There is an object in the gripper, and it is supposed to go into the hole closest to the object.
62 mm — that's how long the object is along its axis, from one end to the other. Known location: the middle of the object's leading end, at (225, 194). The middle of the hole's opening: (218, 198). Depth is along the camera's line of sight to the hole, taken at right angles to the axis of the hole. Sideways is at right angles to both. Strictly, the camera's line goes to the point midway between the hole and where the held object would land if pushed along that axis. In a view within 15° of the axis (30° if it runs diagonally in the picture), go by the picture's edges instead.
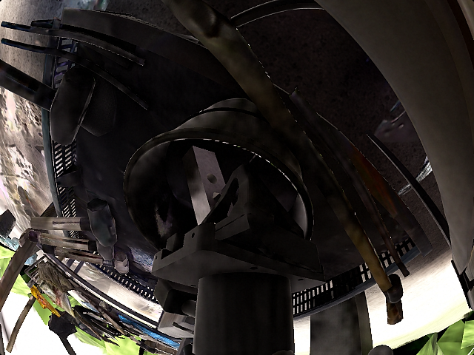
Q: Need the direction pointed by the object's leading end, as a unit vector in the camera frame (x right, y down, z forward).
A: [-0.61, 0.73, 0.31]
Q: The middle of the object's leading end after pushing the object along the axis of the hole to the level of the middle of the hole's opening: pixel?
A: (222, 197)
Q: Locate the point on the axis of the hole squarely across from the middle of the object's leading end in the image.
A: (221, 195)
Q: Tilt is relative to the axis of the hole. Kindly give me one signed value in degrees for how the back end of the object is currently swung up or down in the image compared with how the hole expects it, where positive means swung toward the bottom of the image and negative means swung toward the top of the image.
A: -9°
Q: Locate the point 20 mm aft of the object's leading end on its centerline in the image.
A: (238, 179)
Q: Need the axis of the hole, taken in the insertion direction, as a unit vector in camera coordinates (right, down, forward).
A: [-0.65, 0.57, 0.51]
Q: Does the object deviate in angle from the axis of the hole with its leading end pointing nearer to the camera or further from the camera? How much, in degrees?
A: 12° nearer
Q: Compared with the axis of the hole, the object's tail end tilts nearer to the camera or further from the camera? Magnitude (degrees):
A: 12° further
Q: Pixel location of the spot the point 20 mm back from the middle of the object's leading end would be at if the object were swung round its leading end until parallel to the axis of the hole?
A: (239, 182)
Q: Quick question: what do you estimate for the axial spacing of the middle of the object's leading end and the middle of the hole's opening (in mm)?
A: 4.7
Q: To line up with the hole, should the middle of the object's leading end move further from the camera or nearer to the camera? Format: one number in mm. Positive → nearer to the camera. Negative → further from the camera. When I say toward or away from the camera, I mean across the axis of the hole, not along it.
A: +6.3
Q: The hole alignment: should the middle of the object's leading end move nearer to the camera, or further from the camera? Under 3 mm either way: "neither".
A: nearer
